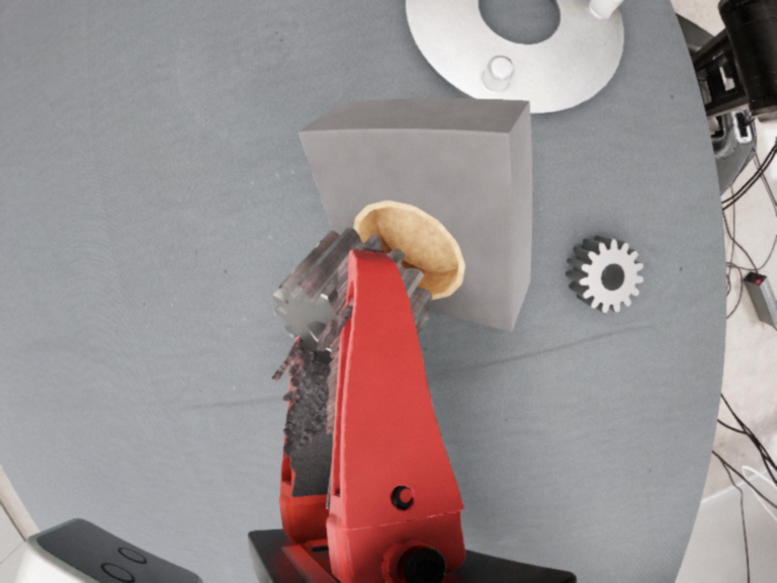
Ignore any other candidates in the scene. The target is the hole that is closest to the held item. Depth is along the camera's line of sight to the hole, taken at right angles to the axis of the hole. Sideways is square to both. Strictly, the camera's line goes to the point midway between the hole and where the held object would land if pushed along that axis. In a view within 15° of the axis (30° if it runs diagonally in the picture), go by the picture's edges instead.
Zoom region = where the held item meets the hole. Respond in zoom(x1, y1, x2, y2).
zoom(260, 80, 570, 390)
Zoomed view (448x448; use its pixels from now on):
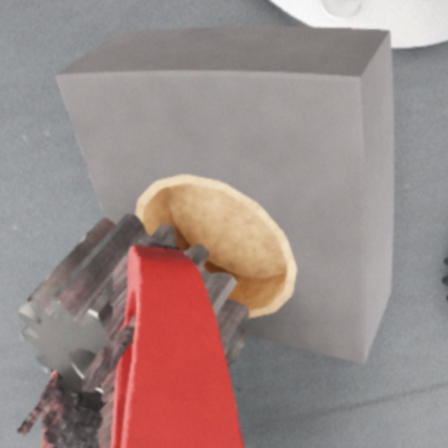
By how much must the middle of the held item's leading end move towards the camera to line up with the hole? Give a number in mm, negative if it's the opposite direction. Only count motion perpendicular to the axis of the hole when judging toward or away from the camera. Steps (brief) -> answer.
Leading end at (164, 289), hole at (211, 251)
Gap along the axis ≈ 29.2 mm
Pushed straight in, it lands at (221, 214)
Its miss has a component of 36.2 px towards the camera
Scale that way ≈ 2.55 px/mm
Offset = 36.2 / 2.55 = 14.2 mm
So: -14.2
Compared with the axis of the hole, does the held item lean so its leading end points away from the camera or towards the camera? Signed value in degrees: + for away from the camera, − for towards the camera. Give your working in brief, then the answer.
Leading end at (164, 289)
10 mm back along its center line: (140, 321)
If it were straight, that would be at (141, 320)
The difference has a component of 0.8 px away from the camera
At about 2.42 px/mm, that's 0.8 / 2.42 = 0.3 mm
Its rear end leans asin(0.3 / 10) = 2° that way, so its leading end points towards the camera
So: -2
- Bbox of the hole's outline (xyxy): [142, 183, 287, 311]
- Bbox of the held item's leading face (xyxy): [87, 214, 250, 354]
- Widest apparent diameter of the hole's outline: 161 px
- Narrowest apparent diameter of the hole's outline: 105 px
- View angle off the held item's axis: 57°
